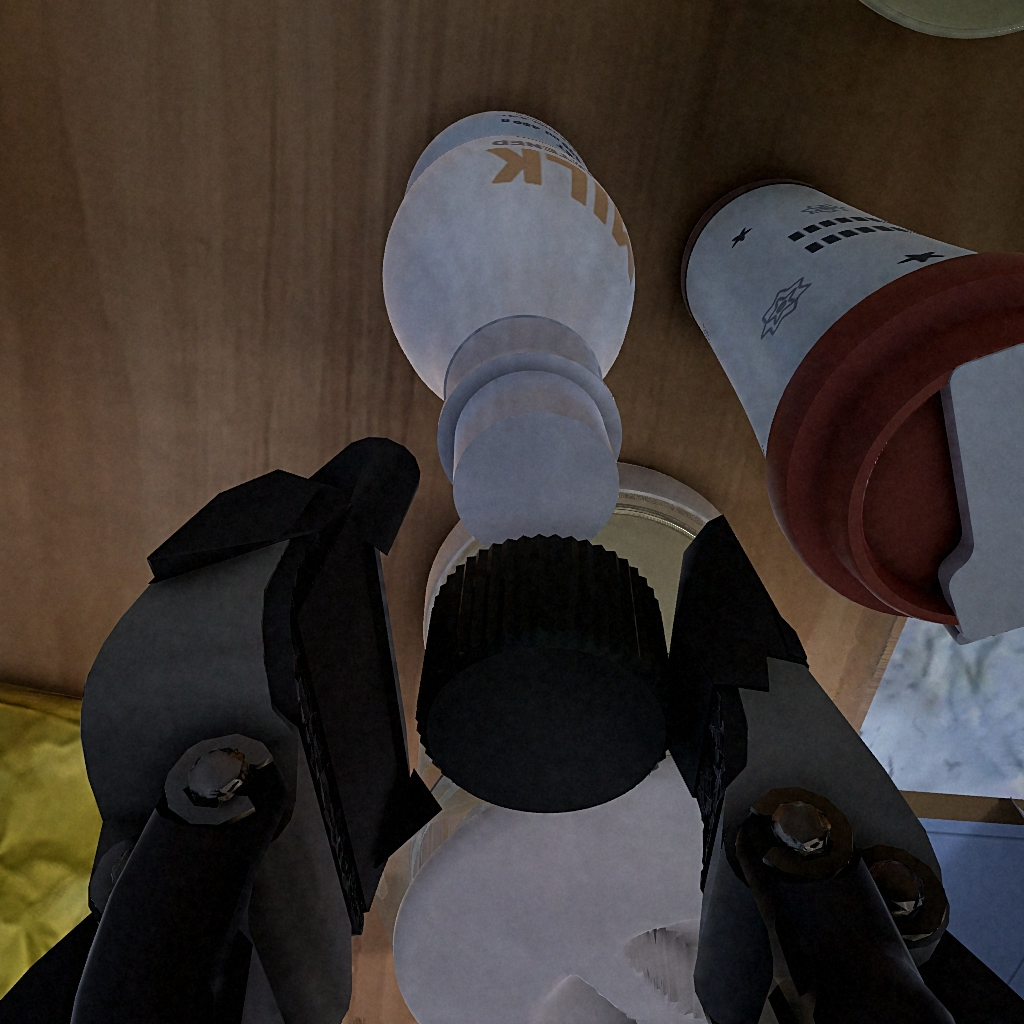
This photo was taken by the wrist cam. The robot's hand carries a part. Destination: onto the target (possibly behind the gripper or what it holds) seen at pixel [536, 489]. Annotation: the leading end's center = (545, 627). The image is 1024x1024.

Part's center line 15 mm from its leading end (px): (545, 708)
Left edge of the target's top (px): (453, 499)
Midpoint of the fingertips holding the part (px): (546, 563)
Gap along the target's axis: 25 mm
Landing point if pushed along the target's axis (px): (534, 533)
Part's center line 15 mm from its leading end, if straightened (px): (554, 700)

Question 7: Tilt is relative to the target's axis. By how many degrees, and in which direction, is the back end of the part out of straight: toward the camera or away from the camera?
4.4°, away from the camera

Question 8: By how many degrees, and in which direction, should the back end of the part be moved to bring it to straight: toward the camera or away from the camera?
4.4°, toward the camera

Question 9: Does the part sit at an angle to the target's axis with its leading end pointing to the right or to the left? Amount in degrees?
Right, 4.5 degrees

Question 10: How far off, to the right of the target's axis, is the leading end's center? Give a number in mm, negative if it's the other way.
-1

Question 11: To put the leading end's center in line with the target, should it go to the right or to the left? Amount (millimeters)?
Right, 1 mm

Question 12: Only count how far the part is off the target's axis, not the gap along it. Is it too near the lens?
No
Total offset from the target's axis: 8 mm
